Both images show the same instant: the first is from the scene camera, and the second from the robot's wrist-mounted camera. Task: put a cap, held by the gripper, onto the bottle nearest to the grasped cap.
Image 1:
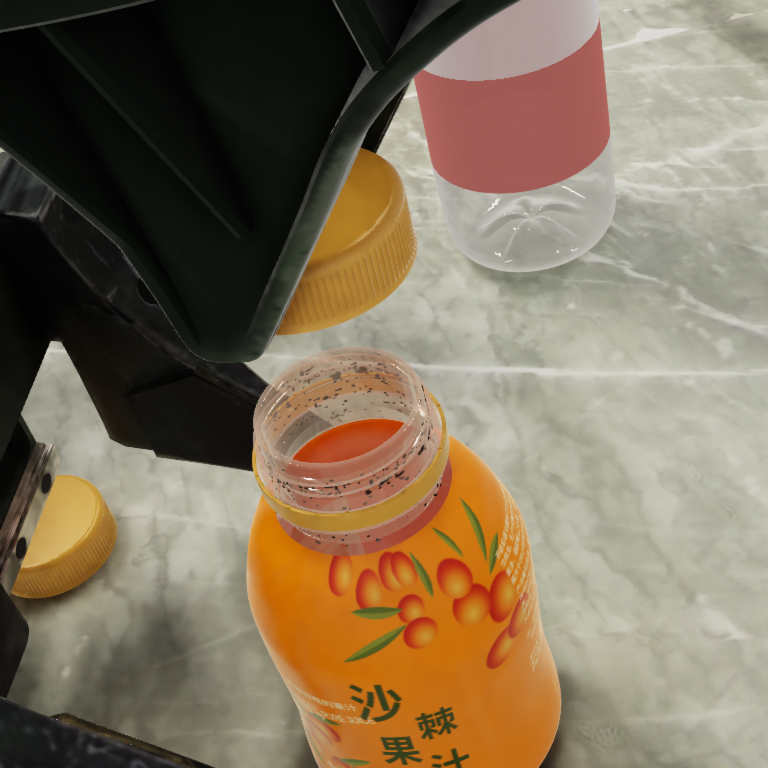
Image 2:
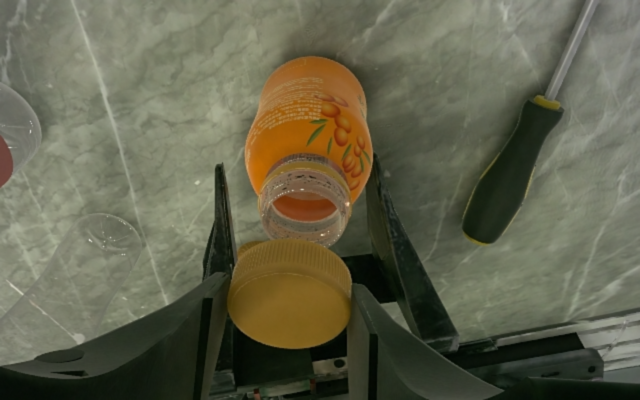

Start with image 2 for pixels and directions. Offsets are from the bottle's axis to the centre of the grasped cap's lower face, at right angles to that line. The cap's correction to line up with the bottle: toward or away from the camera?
Away
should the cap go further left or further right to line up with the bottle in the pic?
further right
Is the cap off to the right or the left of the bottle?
It's off to the left.
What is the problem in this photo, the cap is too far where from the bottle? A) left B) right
A
